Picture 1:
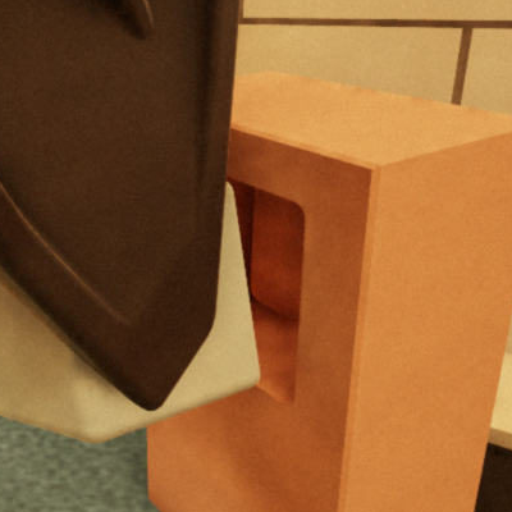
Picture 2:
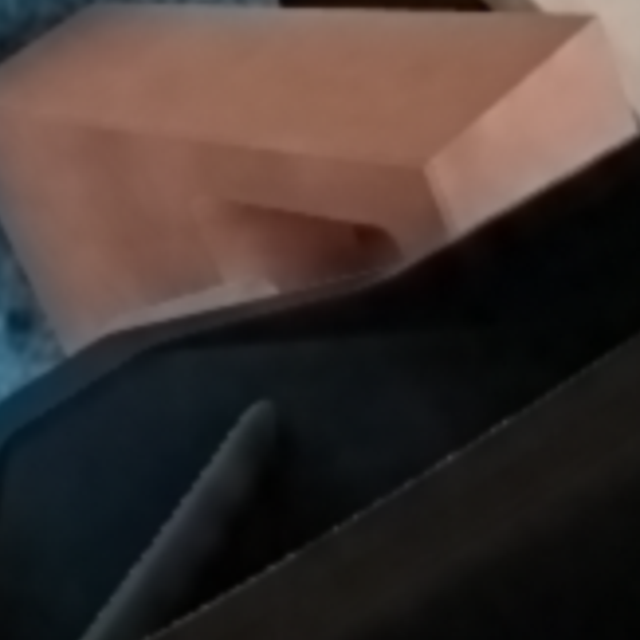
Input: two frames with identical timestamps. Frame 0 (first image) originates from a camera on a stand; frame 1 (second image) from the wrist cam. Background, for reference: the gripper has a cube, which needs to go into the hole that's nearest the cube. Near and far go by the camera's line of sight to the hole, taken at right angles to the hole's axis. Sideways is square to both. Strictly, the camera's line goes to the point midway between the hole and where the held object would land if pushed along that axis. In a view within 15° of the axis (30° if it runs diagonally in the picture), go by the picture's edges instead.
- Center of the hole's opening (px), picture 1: (224, 273)
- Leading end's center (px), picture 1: (176, 281)
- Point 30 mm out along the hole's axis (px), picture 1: (1, 337)
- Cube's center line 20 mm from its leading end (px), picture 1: (38, 317)
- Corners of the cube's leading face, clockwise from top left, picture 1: (101, 197), (240, 176), (269, 385), (127, 364)
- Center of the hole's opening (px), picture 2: (338, 344)
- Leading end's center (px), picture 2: (287, 396)
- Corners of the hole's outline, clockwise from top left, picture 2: (183, 192), (392, 226), (500, 500), (294, 437)
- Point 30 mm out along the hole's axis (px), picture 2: (63, 574)
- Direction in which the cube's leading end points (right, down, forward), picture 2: [0.58, -0.57, 0.58]
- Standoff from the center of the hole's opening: 6.8 mm
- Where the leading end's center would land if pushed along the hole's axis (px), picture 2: (344, 346)
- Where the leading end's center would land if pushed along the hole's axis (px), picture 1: (224, 268)
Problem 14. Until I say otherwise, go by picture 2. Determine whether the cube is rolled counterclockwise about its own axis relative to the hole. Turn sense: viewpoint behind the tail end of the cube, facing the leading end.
Yes
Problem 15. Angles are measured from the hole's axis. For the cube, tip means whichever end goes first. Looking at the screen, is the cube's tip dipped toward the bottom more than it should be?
No
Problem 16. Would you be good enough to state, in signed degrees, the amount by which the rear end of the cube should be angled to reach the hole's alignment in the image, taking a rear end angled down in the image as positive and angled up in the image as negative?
-10.5°
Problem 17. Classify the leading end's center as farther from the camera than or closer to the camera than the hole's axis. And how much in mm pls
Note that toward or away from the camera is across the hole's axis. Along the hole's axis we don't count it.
Closer, 0.6 mm
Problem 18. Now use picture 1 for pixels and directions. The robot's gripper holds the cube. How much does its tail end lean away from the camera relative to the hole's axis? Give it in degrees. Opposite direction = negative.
-10.5
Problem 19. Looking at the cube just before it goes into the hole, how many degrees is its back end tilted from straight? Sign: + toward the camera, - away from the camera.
+10.5°
